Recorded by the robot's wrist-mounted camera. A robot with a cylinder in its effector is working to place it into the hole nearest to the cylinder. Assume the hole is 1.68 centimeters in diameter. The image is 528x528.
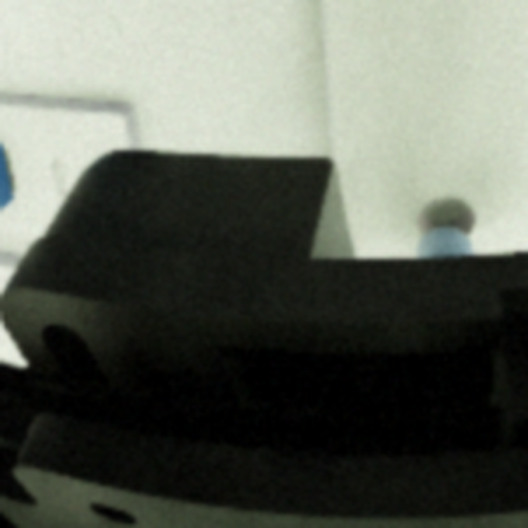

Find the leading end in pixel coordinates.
(444, 252)

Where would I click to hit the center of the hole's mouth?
(446, 221)

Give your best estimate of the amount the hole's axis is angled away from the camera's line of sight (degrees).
31°

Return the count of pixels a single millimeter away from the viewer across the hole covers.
2.8

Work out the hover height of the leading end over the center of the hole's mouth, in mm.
14.4 mm

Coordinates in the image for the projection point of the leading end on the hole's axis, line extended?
(450, 246)

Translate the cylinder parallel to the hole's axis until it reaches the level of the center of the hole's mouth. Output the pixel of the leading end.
(441, 227)

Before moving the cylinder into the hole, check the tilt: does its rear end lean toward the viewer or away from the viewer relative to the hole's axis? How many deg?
Unclear from this view: somewhere between 26° toward and 5° away. I'd look again from closer, or from another side.

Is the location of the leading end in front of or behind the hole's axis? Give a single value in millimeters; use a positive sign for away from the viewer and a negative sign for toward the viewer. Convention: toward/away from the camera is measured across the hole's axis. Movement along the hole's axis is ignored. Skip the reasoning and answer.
+1.8

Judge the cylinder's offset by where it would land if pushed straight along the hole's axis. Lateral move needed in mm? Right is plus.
1.7 mm

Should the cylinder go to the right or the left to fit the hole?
It should go to the right.

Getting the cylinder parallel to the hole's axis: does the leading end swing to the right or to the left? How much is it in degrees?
Can't tell exactly from this view: probably between 14° left and 17° right. A closer look or another angle would help.
